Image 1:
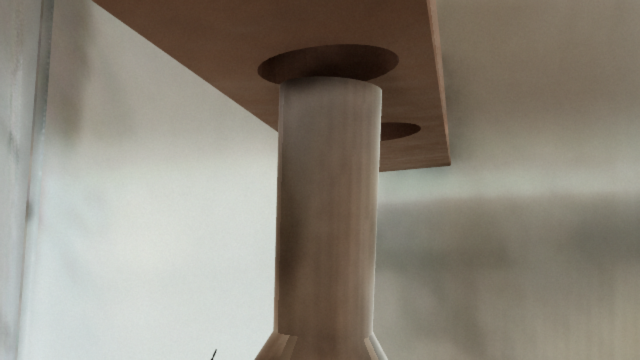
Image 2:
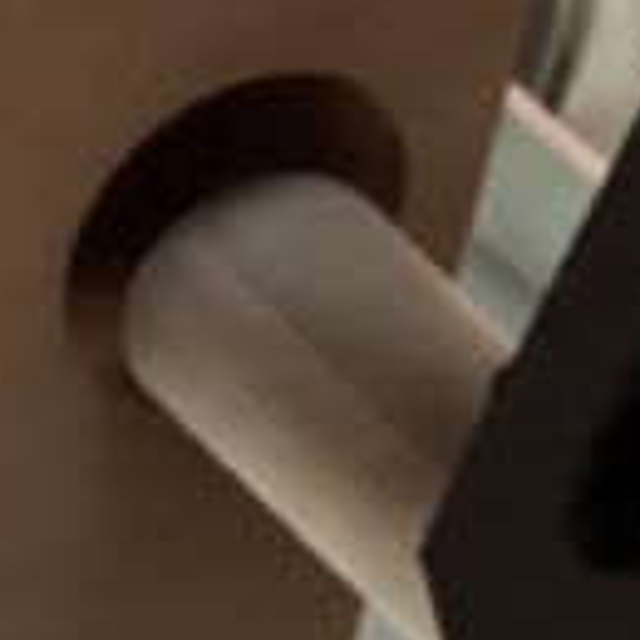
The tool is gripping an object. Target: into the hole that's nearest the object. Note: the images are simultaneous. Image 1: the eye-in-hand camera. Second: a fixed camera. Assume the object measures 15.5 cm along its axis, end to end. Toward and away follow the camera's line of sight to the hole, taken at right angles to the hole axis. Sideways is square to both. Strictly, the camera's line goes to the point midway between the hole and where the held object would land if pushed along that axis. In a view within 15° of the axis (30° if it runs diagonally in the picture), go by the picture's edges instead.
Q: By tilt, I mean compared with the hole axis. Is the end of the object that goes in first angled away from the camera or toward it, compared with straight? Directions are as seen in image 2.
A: away
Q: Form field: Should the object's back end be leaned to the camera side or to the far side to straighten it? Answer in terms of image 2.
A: The back end should be leaned 6° to the far side.
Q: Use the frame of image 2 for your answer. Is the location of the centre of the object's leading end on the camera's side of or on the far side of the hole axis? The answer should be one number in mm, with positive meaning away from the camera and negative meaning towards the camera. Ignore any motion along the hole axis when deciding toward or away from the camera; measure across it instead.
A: 1.0
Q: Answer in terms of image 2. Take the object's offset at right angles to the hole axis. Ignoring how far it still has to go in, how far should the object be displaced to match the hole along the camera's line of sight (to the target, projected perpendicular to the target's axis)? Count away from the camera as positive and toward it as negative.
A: -1.0 mm
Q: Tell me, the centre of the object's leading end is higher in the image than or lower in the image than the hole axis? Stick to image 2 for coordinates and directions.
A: lower
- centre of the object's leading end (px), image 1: [330, 87]
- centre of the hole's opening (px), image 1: [328, 67]
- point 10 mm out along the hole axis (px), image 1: [331, 128]
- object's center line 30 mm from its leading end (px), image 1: [318, 271]
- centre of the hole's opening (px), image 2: [236, 237]
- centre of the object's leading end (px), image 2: [254, 290]
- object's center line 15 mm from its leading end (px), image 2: [374, 423]
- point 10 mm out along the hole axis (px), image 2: [333, 326]
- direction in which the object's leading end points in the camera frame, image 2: [-0.45, -0.48, 0.75]
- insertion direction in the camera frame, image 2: [-0.55, -0.49, 0.67]
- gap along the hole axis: 2.8 mm
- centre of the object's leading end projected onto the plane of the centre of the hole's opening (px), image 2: [227, 265]
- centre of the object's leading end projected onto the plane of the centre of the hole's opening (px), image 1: [329, 70]
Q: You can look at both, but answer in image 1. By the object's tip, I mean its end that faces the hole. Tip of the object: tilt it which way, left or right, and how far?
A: 7° to the left
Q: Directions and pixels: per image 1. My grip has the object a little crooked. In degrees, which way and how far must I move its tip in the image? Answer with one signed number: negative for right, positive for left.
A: 7°
